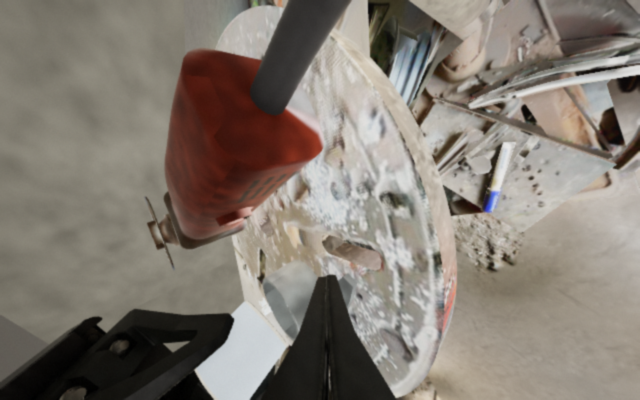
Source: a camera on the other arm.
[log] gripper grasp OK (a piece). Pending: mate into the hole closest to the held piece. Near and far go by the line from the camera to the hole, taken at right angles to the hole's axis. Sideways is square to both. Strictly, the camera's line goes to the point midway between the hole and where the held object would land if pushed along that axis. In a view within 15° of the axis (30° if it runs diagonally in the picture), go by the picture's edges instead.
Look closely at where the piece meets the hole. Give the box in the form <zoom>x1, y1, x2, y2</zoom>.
<zoom>200, 240, 360, 400</zoom>
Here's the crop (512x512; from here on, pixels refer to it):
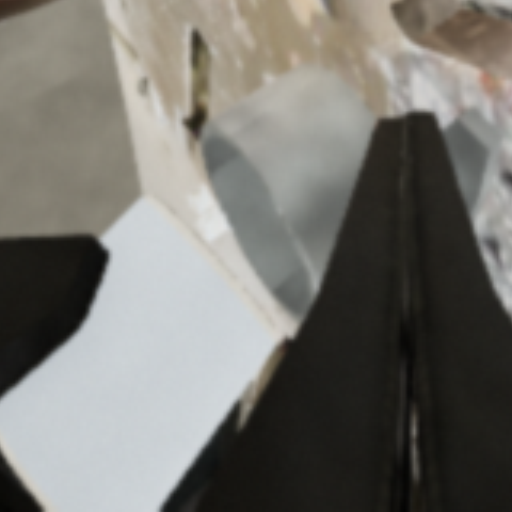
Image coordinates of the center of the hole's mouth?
(253, 222)
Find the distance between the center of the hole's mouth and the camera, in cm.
13.0 cm
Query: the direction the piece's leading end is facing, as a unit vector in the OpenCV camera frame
[0.60, -0.53, 0.59]
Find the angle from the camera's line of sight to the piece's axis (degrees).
86.5°
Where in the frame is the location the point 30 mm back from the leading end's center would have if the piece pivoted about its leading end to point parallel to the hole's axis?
(31, 401)
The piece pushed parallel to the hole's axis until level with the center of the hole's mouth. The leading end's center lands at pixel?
(251, 231)
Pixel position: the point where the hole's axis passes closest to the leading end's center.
(213, 253)
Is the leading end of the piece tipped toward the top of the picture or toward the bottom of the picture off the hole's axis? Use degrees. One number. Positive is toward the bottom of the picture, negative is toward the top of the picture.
-13.8
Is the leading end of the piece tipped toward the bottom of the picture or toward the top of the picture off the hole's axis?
up
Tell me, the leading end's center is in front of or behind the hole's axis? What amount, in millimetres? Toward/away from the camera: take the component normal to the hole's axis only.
Can't tell exactly from this view: somewhere between 1 mm in front and 9 mm behind. A closer look or another angle would help.
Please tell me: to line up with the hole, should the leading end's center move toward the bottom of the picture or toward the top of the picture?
up
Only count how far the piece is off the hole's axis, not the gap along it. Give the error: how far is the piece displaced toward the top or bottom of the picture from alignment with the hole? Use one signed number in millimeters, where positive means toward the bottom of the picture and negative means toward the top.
+1 mm
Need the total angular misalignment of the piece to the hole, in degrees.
14.9°
